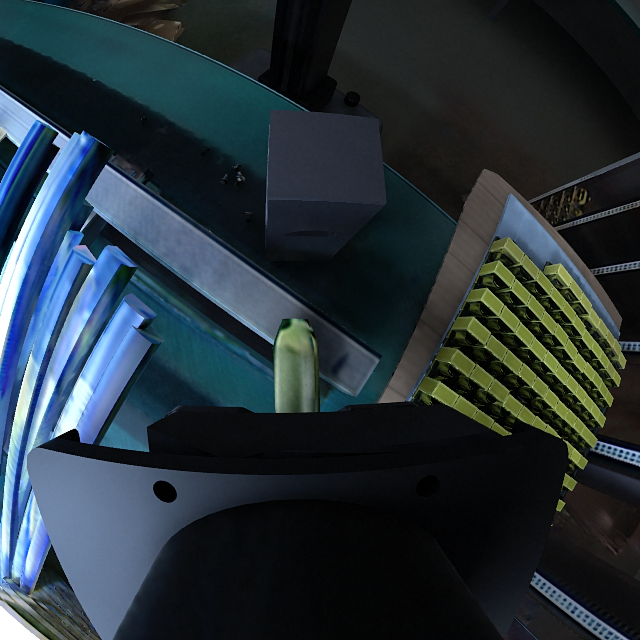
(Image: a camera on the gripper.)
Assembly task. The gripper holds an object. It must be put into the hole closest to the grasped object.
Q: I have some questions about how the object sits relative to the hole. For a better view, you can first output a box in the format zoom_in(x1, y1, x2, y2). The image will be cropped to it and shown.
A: zoom_in(110, 180, 410, 480)
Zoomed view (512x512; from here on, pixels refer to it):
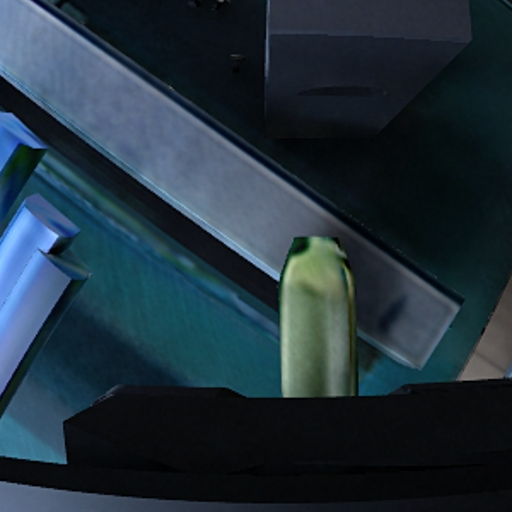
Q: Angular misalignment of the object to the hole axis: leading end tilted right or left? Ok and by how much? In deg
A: Right, 1 degree
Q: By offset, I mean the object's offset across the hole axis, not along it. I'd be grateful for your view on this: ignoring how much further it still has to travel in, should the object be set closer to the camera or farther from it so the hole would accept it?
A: farther
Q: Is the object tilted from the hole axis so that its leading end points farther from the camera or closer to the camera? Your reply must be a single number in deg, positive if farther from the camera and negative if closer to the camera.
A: -6
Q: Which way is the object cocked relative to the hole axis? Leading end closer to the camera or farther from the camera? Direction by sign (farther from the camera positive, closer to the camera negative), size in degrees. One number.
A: -6
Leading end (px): (316, 235)
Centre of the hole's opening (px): (343, 91)
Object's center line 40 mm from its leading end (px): (319, 390)
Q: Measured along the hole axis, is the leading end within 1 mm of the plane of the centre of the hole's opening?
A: No
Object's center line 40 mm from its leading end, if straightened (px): (321, 395)
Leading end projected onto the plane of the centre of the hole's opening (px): (314, 85)
